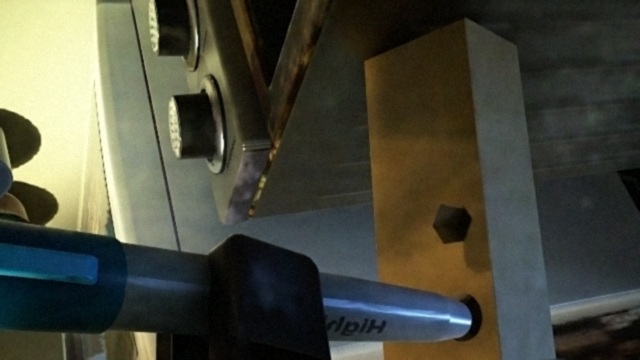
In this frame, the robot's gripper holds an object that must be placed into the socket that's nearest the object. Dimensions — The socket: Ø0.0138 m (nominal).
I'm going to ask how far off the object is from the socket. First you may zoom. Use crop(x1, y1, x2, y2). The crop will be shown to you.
crop(320, 120, 560, 360)
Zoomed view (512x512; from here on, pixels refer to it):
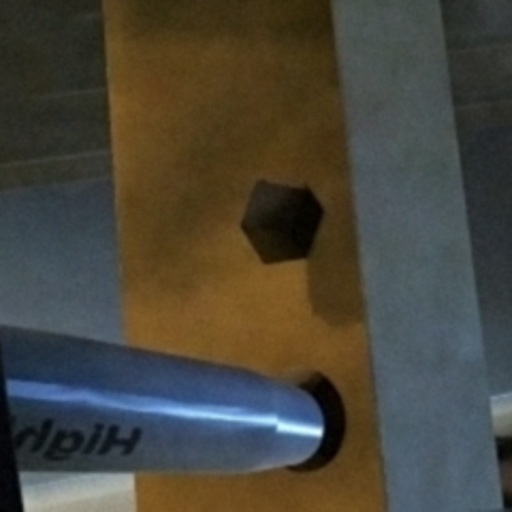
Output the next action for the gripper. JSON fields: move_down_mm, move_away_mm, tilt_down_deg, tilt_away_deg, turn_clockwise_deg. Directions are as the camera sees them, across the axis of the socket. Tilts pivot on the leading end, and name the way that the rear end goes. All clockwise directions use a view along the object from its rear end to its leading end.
{"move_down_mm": -0.8, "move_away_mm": 7.2, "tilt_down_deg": 4, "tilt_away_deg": -1, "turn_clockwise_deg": 0}
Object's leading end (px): [292, 425]
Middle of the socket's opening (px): [300, 419]
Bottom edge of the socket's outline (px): [302, 473]
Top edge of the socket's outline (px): [297, 366]
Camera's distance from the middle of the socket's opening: 19.5 cm
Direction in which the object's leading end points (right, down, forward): [0.72, 0.20, 0.67]
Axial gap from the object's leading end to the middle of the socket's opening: 12.6 mm
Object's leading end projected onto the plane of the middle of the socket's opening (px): [348, 424]
